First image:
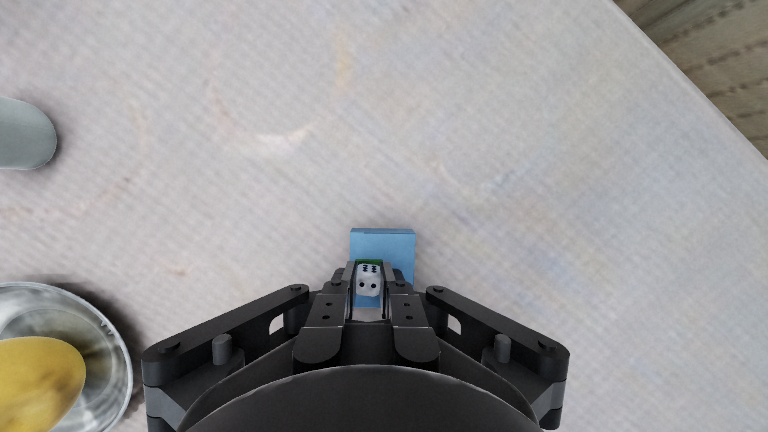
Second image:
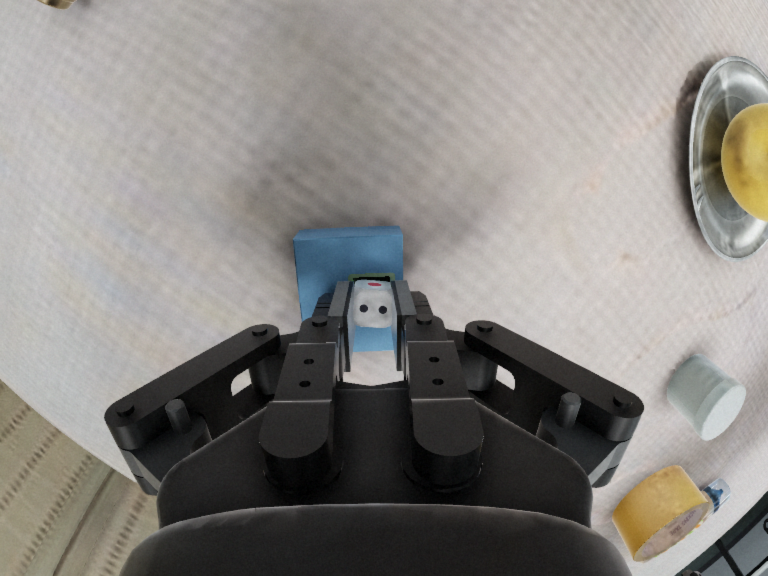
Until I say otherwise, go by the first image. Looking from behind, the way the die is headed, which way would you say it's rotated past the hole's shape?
Clockwise.
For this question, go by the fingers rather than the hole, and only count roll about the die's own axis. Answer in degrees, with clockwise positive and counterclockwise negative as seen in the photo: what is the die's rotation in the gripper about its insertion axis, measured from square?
+6°
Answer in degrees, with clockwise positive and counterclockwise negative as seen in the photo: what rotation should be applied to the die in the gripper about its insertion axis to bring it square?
-6°
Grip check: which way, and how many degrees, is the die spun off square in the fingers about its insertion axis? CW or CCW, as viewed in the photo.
CW 6°
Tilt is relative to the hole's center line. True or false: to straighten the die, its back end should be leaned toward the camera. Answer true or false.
true
